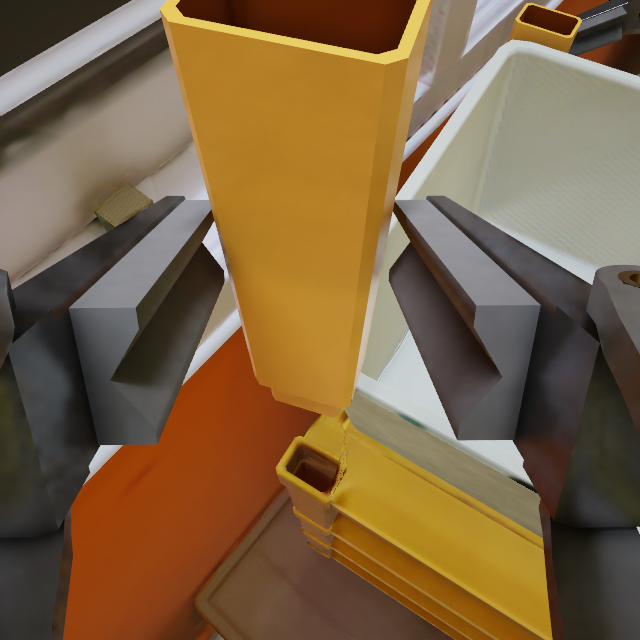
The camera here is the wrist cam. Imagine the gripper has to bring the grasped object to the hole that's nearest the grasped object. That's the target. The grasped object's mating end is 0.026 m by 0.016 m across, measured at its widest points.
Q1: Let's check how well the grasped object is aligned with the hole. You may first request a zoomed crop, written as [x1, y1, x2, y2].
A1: [130, 230, 470, 570]
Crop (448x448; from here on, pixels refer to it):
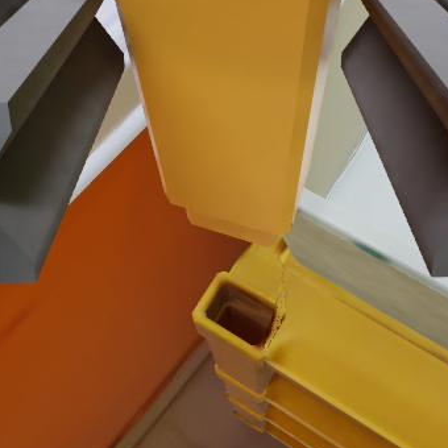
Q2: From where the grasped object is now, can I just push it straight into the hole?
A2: No. Turn the grasped object 13.7 degrees clockwise, as seen from its upper end. Shift the grasped object 3.1 mm to the left and 3.7 mm toward the bottom of the picture. Then push it straight in.
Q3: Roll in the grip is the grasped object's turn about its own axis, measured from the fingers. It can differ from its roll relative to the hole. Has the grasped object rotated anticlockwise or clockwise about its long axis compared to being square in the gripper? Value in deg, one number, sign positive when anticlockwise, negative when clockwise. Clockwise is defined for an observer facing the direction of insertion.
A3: -18.6
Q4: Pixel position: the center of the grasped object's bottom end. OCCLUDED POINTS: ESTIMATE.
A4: (238, 210)
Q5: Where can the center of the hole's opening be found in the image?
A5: (239, 314)
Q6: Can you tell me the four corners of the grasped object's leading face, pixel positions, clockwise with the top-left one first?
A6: (204, 173), (289, 198), (273, 249), (185, 222)
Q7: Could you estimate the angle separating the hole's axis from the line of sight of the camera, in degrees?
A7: 12.1
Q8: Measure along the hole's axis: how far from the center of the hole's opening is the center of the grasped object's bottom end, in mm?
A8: Can't tell exactly when looking along the axis: roughly 114 to 146 mm. A look from the side would settle it.
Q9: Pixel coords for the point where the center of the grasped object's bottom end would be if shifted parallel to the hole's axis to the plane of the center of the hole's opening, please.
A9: (246, 305)
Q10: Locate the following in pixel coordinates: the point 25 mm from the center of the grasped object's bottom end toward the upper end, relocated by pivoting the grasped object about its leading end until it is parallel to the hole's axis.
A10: (235, 175)
